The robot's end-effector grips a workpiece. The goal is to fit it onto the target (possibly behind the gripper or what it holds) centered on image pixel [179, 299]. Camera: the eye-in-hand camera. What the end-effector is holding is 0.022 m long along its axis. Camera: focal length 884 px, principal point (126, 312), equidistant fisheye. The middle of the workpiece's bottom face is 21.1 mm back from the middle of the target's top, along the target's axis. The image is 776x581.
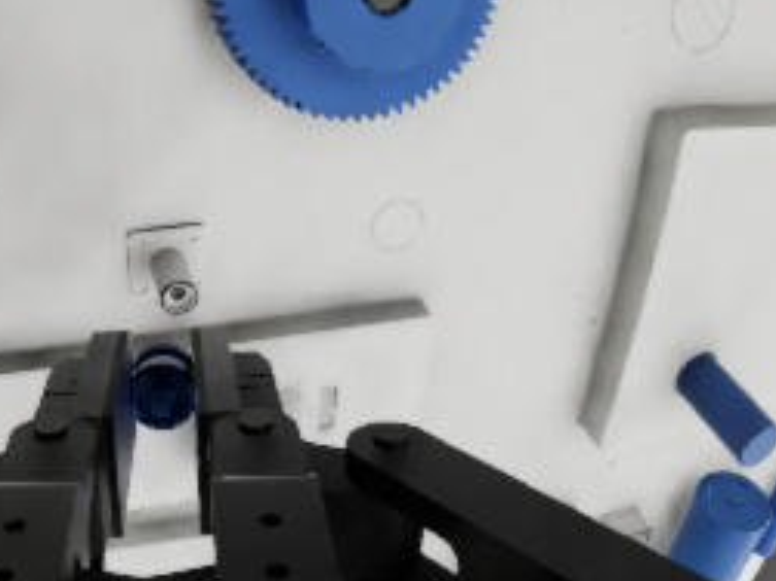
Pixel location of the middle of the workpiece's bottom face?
(164, 377)
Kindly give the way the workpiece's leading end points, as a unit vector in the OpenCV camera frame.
[0.07, -0.18, 0.98]
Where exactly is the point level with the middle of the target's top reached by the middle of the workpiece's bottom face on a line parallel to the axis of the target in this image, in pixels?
(148, 318)
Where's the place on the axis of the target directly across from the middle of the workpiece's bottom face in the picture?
(199, 356)
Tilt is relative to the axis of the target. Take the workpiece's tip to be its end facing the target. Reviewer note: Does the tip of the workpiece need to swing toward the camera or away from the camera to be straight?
The tip needs to swing 25.0° toward the camera.
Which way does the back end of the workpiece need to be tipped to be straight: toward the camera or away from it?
The back end needs to be tipped away from the camera.
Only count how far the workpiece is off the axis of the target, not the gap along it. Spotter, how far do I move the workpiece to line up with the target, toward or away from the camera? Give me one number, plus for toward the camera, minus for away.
+2 mm
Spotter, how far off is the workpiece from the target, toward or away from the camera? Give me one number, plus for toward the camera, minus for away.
-2 mm
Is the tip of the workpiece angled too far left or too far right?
Too far right
